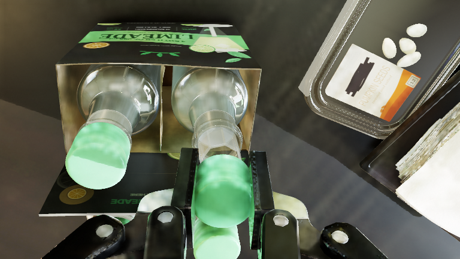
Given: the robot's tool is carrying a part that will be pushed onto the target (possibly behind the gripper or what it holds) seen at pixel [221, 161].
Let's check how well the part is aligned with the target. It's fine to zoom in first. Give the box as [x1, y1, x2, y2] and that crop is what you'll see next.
[180, 130, 280, 230]
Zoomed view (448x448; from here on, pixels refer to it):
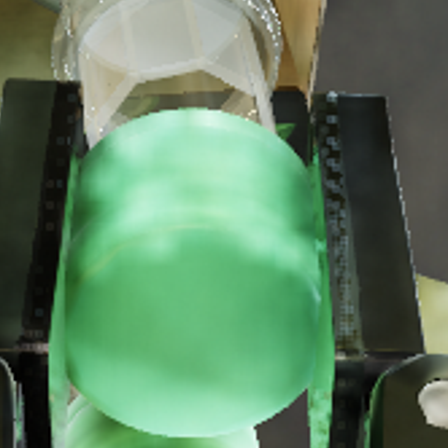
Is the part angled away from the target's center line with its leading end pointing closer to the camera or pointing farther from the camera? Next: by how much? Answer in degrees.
Farther, 2°
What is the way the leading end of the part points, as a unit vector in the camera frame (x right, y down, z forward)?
[-0.02, -0.47, 0.88]
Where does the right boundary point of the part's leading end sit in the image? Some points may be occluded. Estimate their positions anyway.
(318, 199)
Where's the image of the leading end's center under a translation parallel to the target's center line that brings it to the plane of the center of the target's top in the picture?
(182, 163)
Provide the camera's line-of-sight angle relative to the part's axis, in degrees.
36°
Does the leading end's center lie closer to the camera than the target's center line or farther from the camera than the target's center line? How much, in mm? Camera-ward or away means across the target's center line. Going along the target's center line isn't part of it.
Farther, 2.7 mm
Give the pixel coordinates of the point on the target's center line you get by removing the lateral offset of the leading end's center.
(193, 191)
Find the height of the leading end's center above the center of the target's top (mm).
8.8 mm
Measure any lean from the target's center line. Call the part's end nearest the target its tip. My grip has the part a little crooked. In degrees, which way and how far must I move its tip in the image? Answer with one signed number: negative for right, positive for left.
6°
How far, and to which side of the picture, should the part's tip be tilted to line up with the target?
6° to the left
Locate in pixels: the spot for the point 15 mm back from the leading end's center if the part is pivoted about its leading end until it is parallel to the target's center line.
(208, 313)
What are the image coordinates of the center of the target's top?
(183, 141)
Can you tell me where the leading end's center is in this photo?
(191, 214)
